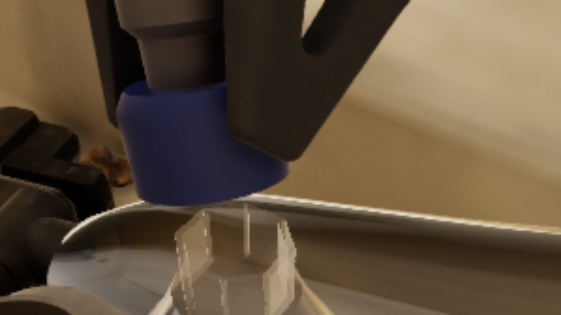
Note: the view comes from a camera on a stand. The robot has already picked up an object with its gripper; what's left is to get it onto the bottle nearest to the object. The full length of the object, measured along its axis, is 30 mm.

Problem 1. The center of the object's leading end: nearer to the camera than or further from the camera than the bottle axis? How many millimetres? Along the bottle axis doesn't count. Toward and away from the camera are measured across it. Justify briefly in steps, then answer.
Bottom at [213, 178], bottle at [234, 241]
Gap along the axis ≈ 7.9 mm
Pushed straight on, it lands at [216, 214]
Its miss has a component of 27.6 px further from the camera
Scale that way ≈ 3.73 px/mm
Offset = 27.6 / 3.73 = 7.4 mm
Answer: further, 7.4 mm
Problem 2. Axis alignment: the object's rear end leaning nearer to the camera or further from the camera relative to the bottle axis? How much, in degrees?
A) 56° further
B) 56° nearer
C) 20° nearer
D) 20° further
D
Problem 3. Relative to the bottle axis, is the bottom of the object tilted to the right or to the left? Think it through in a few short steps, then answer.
Bottom at [213, 178]
20 mm back along its center line: [188, 52]
If it were straight, that would be at [204, 66]
The difference has a component of 15.9 px to the left
At about 6.69 px/mm, that's 15.9 / 6.69 = 2.4 mm
Its rear end leans asin(2.4 / 20) = 7° that way, so its bottom points to the right
Answer: right
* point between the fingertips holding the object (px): [199, 146]
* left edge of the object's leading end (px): [136, 190]
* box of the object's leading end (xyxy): [136, 154, 290, 206]
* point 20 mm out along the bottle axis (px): [229, 140]
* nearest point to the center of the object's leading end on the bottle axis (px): [232, 205]
